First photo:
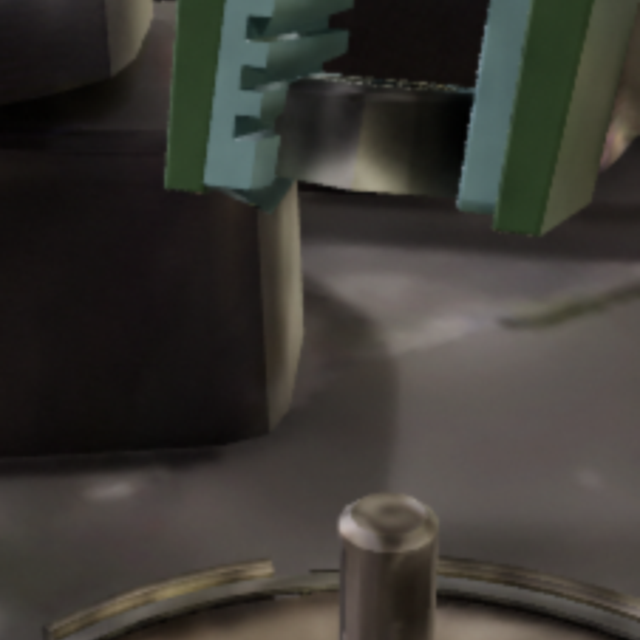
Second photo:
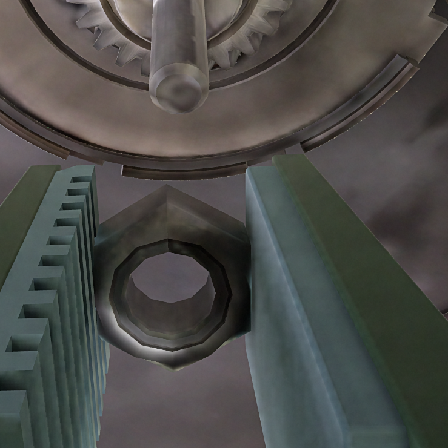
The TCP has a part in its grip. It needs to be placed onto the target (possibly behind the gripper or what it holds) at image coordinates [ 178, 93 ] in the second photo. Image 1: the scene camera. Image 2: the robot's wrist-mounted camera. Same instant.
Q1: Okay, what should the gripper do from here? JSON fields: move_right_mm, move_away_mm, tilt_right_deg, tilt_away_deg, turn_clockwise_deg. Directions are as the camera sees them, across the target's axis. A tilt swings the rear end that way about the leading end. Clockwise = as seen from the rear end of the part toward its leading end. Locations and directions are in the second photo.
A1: {"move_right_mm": 1.1, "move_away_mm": 0.0, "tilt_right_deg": -1, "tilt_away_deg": 24, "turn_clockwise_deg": 0}
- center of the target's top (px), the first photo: [388, 514]
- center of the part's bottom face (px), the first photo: [381, 183]
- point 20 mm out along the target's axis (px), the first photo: [391, 337]
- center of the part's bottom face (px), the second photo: [169, 265]
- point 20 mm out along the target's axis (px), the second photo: [179, 178]
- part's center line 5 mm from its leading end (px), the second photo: [169, 283]
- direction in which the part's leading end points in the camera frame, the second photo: [0.05, -0.32, 0.95]
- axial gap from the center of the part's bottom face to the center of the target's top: 35 mm
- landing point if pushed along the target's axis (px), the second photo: [171, 94]
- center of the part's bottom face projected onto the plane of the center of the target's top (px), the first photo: [376, 511]
